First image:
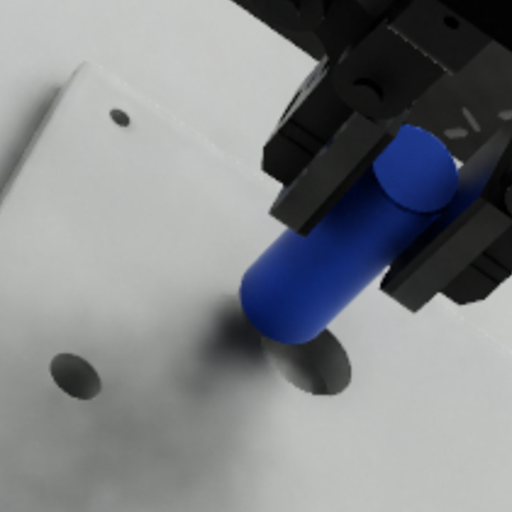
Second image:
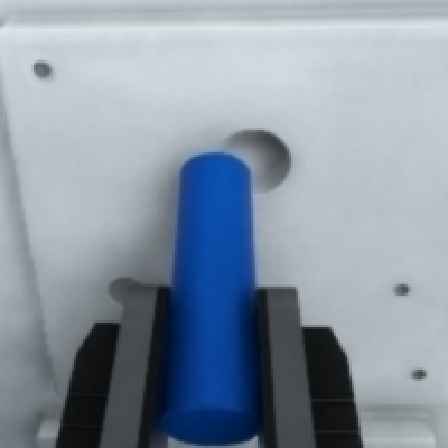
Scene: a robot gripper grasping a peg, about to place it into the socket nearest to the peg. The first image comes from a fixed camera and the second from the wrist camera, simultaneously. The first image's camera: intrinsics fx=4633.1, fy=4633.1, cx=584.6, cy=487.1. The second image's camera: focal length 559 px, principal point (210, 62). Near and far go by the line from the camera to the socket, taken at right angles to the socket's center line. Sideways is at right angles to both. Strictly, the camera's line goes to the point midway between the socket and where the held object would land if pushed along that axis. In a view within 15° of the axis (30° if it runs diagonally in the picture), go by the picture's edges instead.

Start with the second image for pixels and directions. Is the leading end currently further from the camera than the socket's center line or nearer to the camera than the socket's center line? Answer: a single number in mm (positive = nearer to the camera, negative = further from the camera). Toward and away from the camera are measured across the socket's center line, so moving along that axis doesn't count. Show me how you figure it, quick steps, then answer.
The second image: leading end at (215, 175), socket at (252, 163)
The first image: leading end at (282, 301), socket at (306, 352)
Let g be the gap along the axis, d the offset away from the second image's camera, and s the offset to the right in the second image
s ≈ -8.4 mm
In the second image it looks 2.0 mm out along the axis: 0.53 g + 0.84 d + 0.05 s = 2.0
In the first image it looks 3.7 mm out along the axis: 0.79 g - 0.6 d + 0.12 s = 3.7
Solving: g = 5.5 mm, d = -0.6 mm
Answer: 0.6
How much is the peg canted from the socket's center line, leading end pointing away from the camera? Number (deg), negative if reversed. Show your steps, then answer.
If it were straight, the peg would be seen about 33° from end-on
It's seen about 50° from end-on
Its rear end leans 50 - 33 = 17° further from the camera, so its leading end points nearer to the camera
Answer: -17
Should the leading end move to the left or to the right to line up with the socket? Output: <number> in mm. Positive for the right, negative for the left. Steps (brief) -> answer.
Leading end at (215, 175), socket at (252, 163)
Gap along the axis ≈ 5.5 mm
Pushed straight in, it lands at (215, 161)
Its miss has a component of 37.0 px to the left
Scale that way ≈ 4.38 px/mm
Offset = 37.0 / 4.38 = 8.4 mm
Answer: 8.4
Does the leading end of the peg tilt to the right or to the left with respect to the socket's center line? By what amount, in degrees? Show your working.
Leading end at (215, 175)
30 mm back along its center line: (213, 306)
If it were straight, that would be at (212, 274)
The difference has a component of 0.5 px to the left
At about 5.76 px/mm, that's 0.5 / 5.76 = 0.1 mm
Its rear end leans asin(0.1 / 30) = 0° that way
Answer: 0 degrees
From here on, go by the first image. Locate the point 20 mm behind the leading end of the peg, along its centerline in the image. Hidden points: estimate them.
(335, 249)
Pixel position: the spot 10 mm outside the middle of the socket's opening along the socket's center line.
(338, 316)
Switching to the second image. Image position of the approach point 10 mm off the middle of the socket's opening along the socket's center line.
(254, 189)
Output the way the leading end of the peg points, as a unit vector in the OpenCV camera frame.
[0.02, -0.62, 0.79]
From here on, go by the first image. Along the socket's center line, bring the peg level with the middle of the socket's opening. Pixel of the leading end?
(265, 322)
